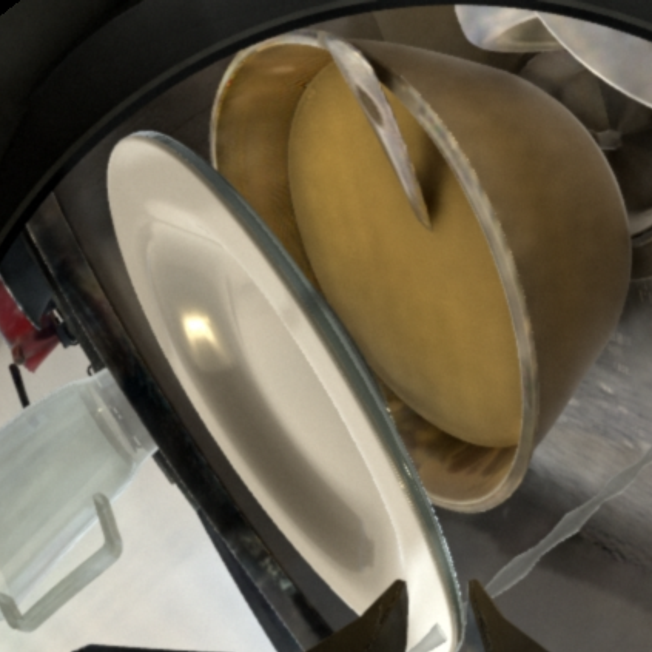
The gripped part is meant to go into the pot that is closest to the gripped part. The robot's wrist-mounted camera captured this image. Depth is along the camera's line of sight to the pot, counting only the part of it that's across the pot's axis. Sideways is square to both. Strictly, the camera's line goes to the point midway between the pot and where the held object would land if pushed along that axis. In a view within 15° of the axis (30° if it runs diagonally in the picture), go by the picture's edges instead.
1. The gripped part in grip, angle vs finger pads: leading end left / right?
Right

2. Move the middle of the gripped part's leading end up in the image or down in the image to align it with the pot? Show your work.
Leading end at [308, 385], pot at [330, 294]
Gap along the axis ≈ 22.5 mm
Pushed straight in, it lands at [357, 356]
Its miss has a component of 67.8 px down in the image
Scale that way ≈ 2.53 px/mm
Offset = 67.8 / 2.53 = 26.8 mm
=> Up

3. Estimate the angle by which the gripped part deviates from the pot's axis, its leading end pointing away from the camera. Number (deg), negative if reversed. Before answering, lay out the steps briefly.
If it were straight, the gripped part would be seen about 75° from end-on
It's seen about 72° from end-on
Its tail end leans 75 - 72 = 3° closer to the camera, so its leading end points farther from the camera
=> 3

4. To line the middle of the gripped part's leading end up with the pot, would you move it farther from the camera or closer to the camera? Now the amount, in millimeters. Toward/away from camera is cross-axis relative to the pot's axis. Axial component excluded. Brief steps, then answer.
Leading end at [308, 385], pot at [330, 294]
Gap along the axis ≈ 22.5 mm
Pushed straight in, it lands at [357, 356]
Its miss has a component of 5.6 px farther from the camera
Scale that way ≈ 0.97 px/mm
Offset = 5.6 / 0.97 = 5.8 mm
=> Closer, 5.8 mm
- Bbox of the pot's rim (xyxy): [217, 46, 520, 502]
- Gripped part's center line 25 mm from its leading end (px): [253, 421]
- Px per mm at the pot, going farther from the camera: 1.0
